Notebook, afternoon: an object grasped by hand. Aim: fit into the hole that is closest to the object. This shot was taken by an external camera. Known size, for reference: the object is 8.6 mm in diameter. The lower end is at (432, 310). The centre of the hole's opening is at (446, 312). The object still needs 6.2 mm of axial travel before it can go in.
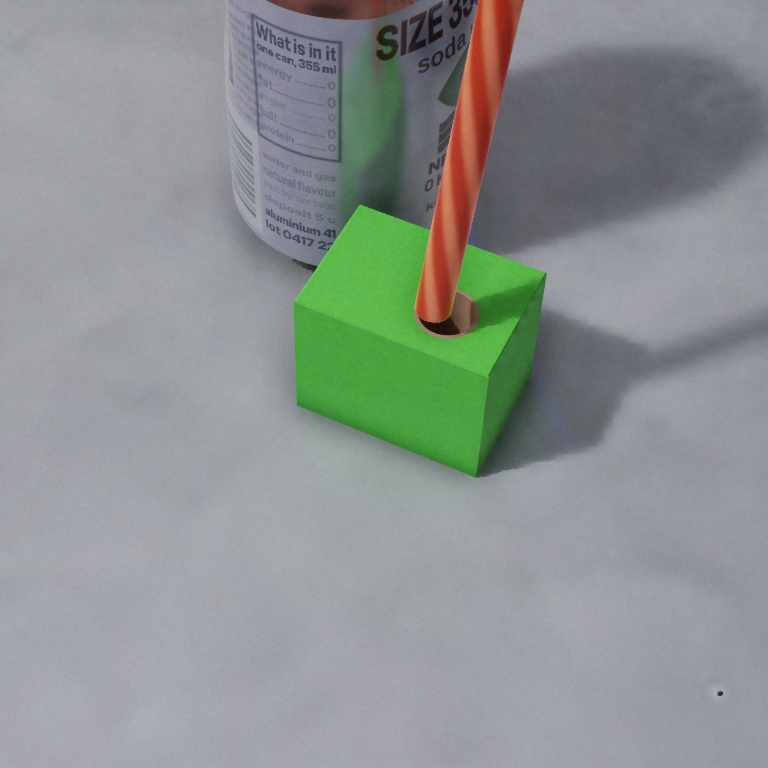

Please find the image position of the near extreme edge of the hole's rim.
(445, 335)
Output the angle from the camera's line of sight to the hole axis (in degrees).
40°
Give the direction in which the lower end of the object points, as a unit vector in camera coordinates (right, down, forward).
[-0.14, 0.69, 0.71]
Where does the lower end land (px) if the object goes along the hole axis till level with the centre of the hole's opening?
(431, 327)
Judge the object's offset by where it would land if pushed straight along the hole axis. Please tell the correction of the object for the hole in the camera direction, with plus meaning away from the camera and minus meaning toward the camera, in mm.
+4.9 mm
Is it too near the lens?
Yes
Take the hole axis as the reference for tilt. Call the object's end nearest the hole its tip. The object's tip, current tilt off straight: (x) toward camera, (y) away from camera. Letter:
x
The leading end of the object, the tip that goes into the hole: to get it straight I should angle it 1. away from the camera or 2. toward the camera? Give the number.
1
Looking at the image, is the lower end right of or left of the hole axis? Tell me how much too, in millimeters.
left, 3.4 mm
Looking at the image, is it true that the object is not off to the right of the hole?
Yes
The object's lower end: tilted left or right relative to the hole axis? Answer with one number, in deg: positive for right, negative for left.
-6
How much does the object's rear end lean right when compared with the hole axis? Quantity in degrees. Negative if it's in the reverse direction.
+6
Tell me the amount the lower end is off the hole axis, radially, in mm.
5.9 mm
